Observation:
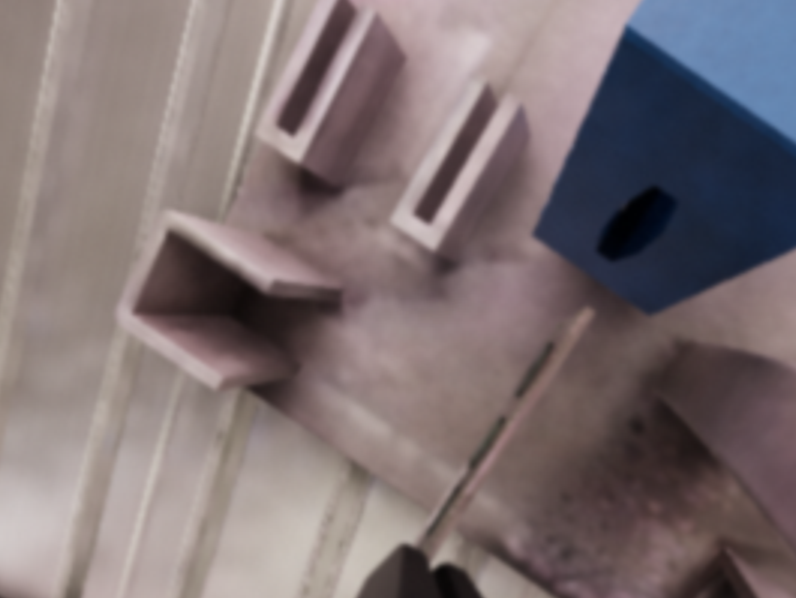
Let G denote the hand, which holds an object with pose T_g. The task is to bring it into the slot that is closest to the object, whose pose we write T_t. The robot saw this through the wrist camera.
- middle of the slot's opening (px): (630,231)
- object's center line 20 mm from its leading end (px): (507,419)
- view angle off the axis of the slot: 69 degrees
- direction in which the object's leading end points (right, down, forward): [0.54, -0.84, -0.07]
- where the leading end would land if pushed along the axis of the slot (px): (631,232)
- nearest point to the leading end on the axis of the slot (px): (571,318)
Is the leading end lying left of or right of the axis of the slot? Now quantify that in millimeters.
0.3 mm right
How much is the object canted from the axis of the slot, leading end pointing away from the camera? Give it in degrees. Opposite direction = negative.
-3
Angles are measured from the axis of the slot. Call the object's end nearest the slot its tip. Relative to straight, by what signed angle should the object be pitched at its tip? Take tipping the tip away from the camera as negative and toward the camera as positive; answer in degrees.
-3°
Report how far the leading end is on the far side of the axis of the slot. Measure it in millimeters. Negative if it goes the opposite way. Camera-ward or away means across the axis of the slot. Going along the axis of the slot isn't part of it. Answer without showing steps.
+0.2
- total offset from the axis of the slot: 0.4 mm
